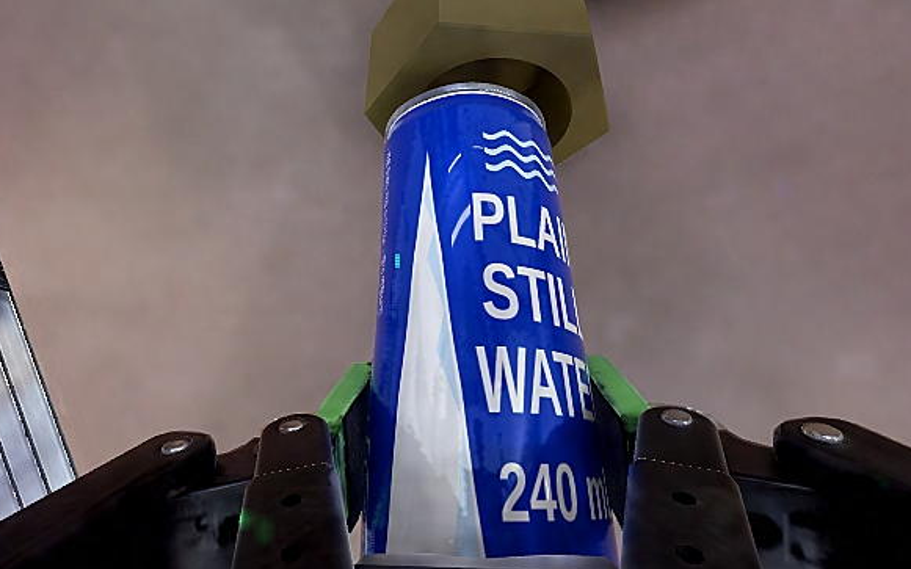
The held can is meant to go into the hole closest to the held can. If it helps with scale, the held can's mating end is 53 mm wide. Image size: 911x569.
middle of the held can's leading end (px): (464, 139)
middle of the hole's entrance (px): (489, 123)
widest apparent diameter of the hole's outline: 162 px
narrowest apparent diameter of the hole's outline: 113 px
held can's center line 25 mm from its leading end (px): (467, 204)
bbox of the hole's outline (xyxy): [410, 58, 571, 172]
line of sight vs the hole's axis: 47°
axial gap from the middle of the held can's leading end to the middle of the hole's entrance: 10.2 mm
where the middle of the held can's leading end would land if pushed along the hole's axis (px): (463, 116)
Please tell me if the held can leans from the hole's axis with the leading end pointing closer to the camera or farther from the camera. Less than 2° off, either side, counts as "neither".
neither
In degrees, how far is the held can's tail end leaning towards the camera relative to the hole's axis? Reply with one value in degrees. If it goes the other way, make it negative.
0
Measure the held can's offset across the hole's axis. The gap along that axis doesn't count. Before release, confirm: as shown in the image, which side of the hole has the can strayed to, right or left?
Left
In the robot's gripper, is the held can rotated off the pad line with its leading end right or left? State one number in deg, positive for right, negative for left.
0
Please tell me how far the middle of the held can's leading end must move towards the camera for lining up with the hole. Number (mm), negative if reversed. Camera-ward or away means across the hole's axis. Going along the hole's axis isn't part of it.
-4.6
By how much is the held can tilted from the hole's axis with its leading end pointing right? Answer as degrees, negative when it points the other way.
0
